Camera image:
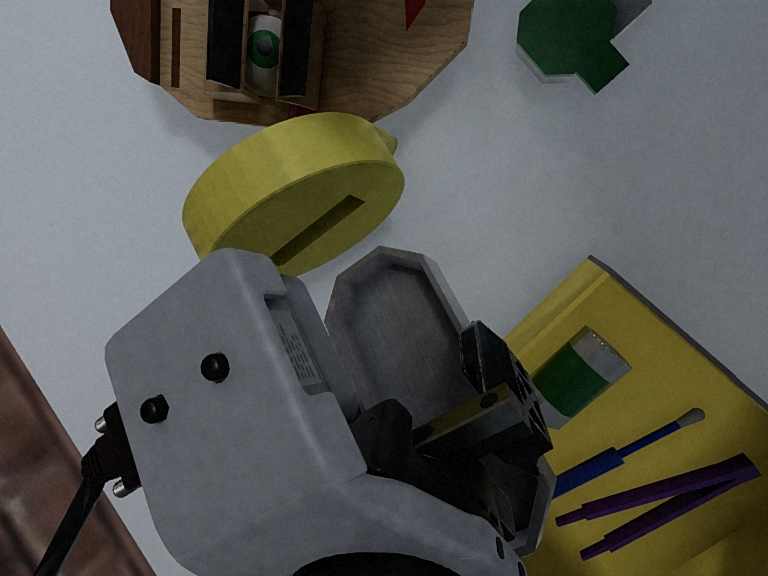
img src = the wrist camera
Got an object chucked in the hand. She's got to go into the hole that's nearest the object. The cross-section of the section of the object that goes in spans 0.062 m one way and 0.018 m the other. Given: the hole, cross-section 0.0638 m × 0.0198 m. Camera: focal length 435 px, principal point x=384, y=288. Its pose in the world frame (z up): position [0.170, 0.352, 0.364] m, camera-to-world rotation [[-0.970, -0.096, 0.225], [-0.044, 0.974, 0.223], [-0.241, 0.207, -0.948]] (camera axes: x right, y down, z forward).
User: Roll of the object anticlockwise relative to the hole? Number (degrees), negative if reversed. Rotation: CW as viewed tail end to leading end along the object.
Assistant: 0
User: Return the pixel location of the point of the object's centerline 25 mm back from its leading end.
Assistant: x=385, y=305
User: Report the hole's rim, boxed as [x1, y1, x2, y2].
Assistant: [259, 194, 365, 266]
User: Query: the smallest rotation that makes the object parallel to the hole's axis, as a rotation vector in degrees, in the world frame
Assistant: [-9, -7, 0]
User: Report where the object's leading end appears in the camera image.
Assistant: x=366, y=264
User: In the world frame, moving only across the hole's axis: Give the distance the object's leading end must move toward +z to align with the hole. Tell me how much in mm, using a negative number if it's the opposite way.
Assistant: 2
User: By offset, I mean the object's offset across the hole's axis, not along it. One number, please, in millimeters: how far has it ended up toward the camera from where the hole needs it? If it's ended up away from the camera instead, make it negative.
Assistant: +4 mm
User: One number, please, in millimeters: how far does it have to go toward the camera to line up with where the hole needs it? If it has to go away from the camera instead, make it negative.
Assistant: -4 mm
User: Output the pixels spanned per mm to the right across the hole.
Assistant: 1.9
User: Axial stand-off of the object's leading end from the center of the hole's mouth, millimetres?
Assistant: 31 mm
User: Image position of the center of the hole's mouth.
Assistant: x=312, y=233
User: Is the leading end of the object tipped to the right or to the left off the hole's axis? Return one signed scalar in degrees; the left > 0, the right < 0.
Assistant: -4
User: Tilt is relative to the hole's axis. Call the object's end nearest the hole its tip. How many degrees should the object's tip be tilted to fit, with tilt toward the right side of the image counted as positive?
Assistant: -4°
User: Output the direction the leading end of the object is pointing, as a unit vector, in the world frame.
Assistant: [0.56, -0.70, -0.44]
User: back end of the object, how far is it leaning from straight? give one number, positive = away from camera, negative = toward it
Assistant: -11°
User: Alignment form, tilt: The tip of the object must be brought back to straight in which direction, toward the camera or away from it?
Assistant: The tip must be brought back 11° toward the camera.
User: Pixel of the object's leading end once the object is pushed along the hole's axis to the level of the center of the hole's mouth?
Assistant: x=338, y=215
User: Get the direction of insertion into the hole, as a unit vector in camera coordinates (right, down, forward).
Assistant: [-0.49, -0.85, 0.20]
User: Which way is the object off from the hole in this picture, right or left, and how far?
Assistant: Right, 16 mm
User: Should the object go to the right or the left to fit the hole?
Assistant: It should go to the left.
